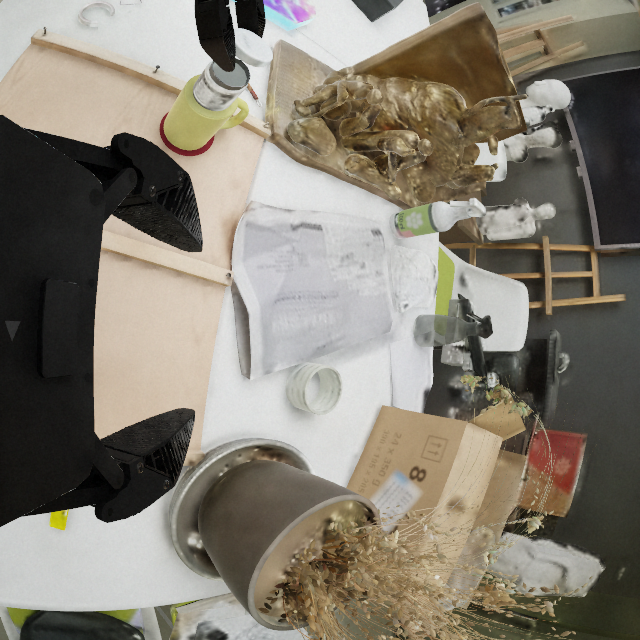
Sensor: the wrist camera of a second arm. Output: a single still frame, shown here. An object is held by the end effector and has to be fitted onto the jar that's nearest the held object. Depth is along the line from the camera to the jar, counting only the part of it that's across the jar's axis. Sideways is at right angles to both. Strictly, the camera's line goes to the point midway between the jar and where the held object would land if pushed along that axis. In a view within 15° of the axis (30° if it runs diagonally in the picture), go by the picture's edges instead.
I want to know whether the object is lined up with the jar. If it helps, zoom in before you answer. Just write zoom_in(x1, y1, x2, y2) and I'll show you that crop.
zoom_in(200, 10, 300, 110)
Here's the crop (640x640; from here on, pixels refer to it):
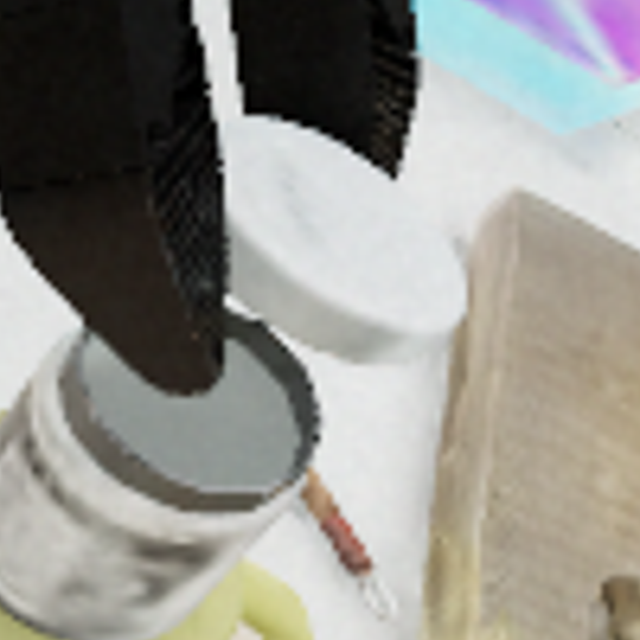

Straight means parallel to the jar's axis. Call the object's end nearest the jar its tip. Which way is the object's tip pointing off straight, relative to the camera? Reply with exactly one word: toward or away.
toward

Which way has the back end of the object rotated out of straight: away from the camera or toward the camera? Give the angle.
Away from the camera, 12°

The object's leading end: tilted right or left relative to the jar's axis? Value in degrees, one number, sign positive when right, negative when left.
-2

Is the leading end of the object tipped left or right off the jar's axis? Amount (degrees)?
left, 2 deg

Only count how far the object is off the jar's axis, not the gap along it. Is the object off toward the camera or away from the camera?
away from the camera
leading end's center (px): (303, 256)
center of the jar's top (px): (202, 389)
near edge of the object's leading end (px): (253, 315)
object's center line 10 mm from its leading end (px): (339, 221)
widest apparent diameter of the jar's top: 267 px
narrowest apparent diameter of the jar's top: 183 px
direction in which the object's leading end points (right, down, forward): [-0.72, 0.18, 0.67]
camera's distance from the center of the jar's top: 42.5 cm
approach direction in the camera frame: [-0.66, 0.00, 0.75]
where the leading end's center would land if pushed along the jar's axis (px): (213, 359)
